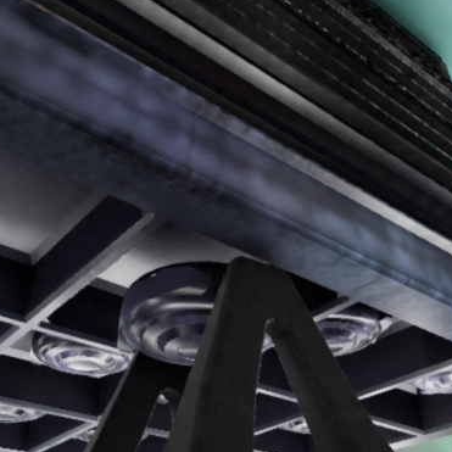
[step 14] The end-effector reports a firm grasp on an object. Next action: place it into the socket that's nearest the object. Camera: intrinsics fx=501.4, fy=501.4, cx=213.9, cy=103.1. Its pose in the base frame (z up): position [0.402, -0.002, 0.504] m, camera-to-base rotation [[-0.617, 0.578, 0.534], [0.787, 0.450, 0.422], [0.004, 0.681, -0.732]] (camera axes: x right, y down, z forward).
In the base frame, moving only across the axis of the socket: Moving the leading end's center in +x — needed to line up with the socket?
yes

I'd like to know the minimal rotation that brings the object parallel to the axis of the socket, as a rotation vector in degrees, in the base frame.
[0, 1, 0]

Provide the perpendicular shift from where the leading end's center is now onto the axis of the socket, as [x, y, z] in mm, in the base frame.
[15.9, 6.6, 0.0]

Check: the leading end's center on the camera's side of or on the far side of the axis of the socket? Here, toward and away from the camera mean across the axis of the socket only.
camera's side

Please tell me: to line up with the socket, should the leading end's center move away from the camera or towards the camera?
away

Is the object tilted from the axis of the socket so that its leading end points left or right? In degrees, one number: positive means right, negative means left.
0
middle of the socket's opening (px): (187,312)
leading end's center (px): (202,299)
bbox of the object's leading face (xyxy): [124, 257, 280, 332]
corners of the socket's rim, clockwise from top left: (36,325), (168,220), (350,298), (200,371)
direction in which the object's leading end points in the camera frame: [-0.01, -0.67, 0.74]
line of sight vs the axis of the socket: 66 degrees
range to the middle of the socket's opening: 15.4 cm
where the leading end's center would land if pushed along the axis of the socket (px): (203,284)
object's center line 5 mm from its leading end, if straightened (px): (202,318)
